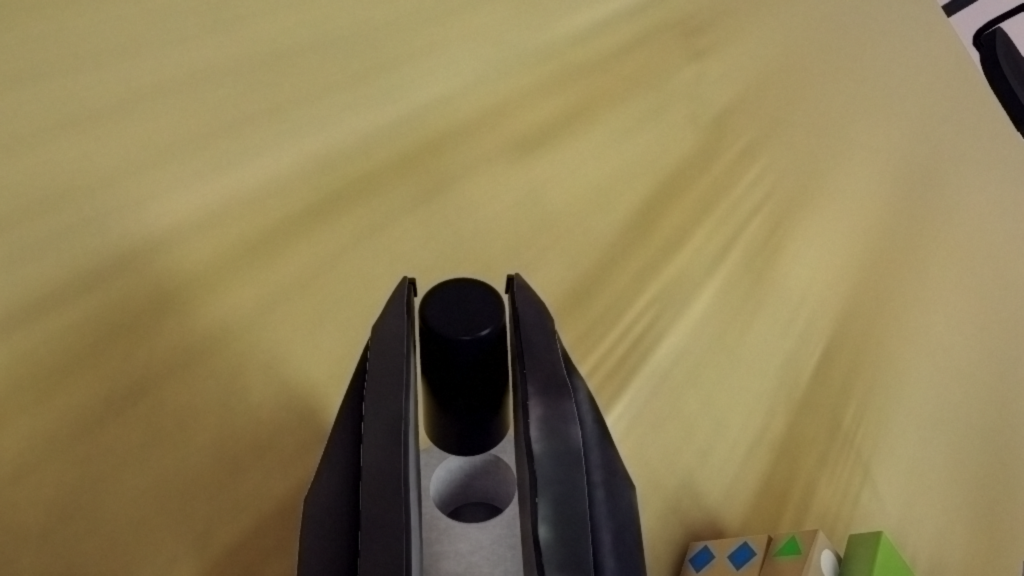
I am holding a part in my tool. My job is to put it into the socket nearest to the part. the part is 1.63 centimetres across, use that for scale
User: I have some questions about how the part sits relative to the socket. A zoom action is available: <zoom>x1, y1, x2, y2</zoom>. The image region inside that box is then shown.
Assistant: <zoom>270, 206, 640, 576</zoom>
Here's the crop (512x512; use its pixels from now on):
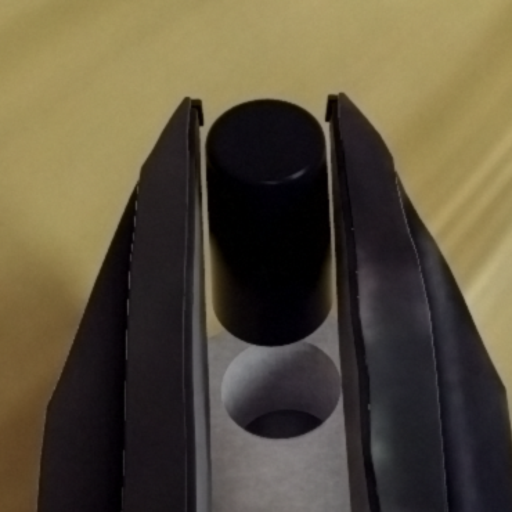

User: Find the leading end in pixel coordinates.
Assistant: [272, 295]

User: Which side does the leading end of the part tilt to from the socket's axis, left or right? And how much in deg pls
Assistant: 1° left

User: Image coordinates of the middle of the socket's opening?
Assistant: [281, 386]

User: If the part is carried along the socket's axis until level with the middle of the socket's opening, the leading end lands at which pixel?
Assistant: [278, 385]

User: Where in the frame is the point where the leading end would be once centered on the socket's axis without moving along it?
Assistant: [275, 296]

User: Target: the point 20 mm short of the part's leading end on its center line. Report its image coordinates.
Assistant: [268, 197]

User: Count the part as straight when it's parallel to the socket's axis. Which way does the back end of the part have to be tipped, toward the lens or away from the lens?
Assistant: Away from the lens

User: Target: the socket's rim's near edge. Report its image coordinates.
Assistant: [284, 438]

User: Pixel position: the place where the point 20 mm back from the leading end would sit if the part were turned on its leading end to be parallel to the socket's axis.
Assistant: [265, 185]

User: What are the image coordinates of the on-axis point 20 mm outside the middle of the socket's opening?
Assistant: [275, 295]

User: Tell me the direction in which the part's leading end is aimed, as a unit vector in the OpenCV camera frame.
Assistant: [-0.02, 0.71, 0.70]
